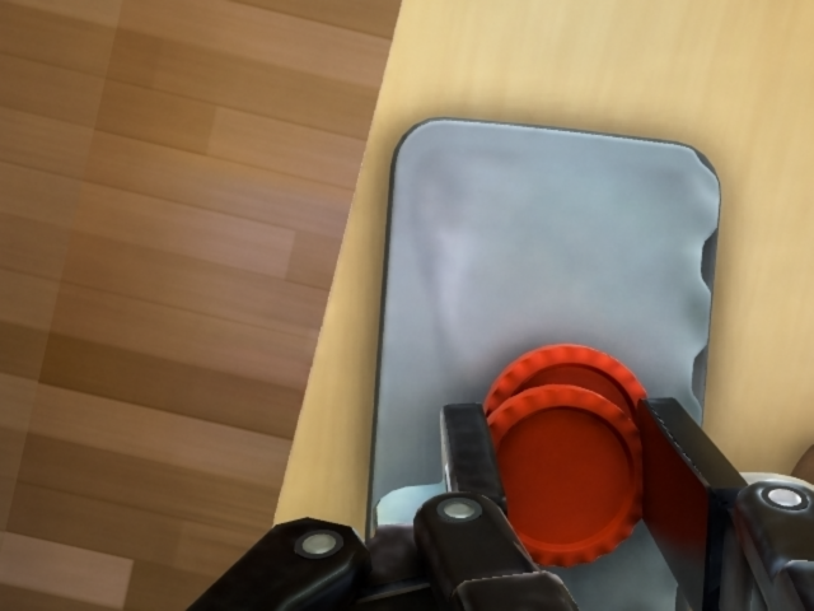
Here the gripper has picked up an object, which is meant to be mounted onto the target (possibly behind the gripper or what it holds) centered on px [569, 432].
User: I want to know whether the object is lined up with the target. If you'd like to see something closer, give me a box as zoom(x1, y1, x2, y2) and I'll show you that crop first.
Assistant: zoom(380, 211, 780, 611)
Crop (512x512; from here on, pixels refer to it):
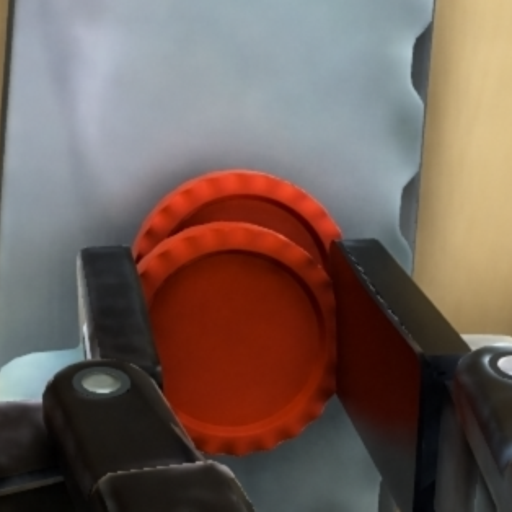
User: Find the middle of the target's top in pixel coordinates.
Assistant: (243, 283)
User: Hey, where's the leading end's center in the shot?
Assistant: (224, 332)
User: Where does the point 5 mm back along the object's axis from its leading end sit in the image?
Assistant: (231, 340)
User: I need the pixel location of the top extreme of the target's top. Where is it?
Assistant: (243, 172)
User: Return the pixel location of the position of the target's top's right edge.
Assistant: (353, 283)
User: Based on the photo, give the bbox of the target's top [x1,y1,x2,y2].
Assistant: [132, 173, 352, 394]
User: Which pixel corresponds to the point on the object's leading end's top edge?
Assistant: (225, 220)
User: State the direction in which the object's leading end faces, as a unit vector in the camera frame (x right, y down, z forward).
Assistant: [-0.02, -0.06, 1.00]
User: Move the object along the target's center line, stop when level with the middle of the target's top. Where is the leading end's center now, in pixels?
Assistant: (221, 328)
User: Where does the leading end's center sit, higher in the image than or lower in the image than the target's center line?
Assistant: Lower
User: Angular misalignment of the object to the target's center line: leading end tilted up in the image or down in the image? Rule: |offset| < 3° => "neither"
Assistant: neither
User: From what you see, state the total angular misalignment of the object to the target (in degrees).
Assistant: 1°
